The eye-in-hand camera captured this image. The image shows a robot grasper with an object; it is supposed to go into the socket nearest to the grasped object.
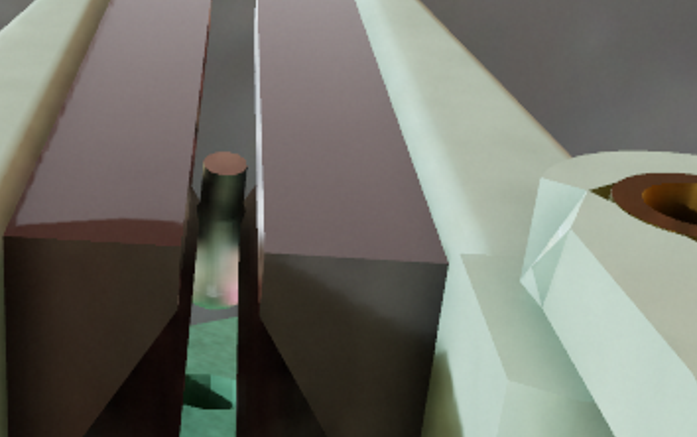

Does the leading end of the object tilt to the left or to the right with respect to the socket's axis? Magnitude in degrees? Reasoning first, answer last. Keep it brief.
Leading end at [213, 293]
10 mm back along its center line: [222, 199]
If it were straight, that would be at [223, 182]
The difference has a component of 0.1 px to the right
At about 11.88 px/mm, that's 0.1 / 11.88 = 0.0 mm
Its tail end leans asin(0.0 / 10) = 0° that way
Answer: 0 degrees
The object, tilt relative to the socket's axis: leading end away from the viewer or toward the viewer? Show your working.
If it were straight, the object would be seen about 73° from end-on
It's seen about 51° from end-on
Its tail end leans 73 - 51 = 22° toward the viewer, so its leading end points away from the viewer
Answer: away
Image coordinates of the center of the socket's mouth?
[207, 391]
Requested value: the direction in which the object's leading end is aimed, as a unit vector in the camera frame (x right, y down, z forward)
[-0.02, 0.78, 0.62]
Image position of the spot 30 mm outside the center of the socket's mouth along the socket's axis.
[237, 57]
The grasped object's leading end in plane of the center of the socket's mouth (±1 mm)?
no
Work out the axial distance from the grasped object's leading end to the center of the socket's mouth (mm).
9.4
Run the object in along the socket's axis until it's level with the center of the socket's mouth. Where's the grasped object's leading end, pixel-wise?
[204, 391]
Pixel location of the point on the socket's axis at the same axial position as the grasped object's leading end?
[216, 293]
